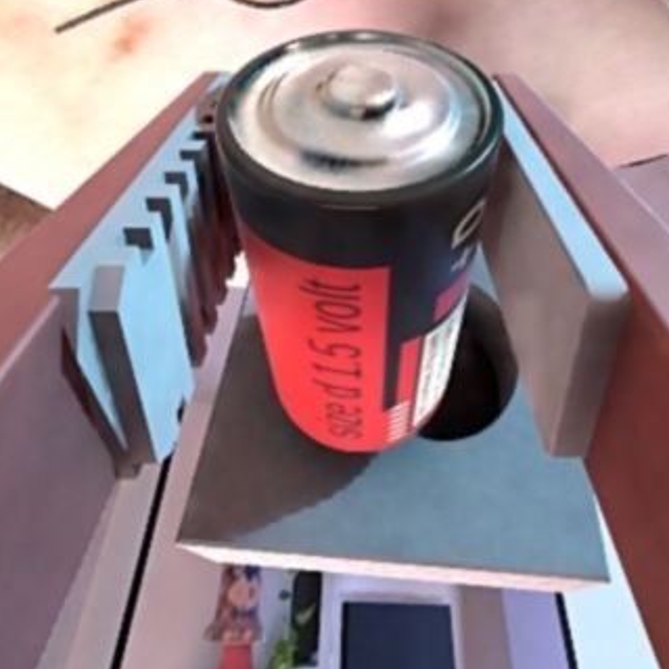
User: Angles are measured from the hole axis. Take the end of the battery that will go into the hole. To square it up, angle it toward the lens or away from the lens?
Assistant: Away from the lens

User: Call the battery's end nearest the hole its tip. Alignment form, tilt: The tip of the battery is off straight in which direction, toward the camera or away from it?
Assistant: The tip is off straight by 6° toward the camera.

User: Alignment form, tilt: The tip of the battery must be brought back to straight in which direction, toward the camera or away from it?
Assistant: The tip must be brought back 6° away from the camera.

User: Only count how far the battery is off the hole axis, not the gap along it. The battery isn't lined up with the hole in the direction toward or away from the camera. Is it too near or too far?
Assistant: Too near

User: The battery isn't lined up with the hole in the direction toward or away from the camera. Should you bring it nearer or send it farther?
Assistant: Farther

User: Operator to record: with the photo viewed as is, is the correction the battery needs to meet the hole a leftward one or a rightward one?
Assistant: Rightward
